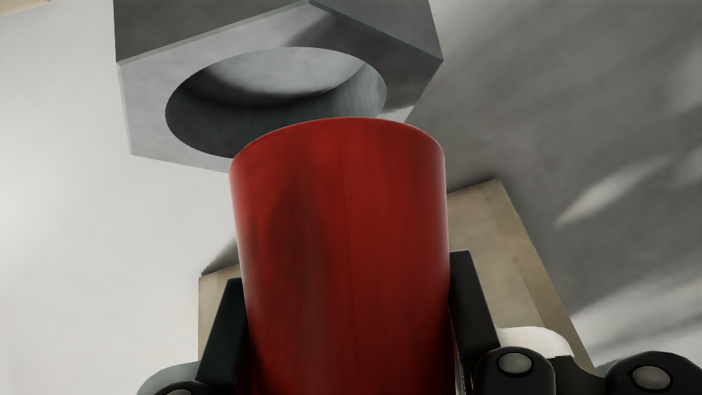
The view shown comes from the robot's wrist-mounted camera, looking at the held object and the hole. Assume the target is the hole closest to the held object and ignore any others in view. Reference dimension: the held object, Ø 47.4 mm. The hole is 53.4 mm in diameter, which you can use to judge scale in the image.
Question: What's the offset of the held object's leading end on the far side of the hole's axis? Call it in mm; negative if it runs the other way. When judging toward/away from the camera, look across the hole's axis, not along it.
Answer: -8
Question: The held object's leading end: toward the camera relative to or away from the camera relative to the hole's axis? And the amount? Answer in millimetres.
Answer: 8 mm toward
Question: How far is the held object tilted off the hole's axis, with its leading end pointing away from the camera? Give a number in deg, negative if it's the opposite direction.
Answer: 0
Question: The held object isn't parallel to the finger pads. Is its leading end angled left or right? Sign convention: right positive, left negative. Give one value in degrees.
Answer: 1
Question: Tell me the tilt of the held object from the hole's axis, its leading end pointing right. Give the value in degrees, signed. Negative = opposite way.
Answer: 4
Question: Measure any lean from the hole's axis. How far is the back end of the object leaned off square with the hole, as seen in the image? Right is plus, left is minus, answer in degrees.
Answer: -4°
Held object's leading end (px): (336, 165)
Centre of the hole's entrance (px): (278, 111)
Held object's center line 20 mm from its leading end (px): (344, 251)
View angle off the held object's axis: 66 degrees
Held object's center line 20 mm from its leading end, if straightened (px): (351, 250)
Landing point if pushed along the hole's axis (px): (323, 88)
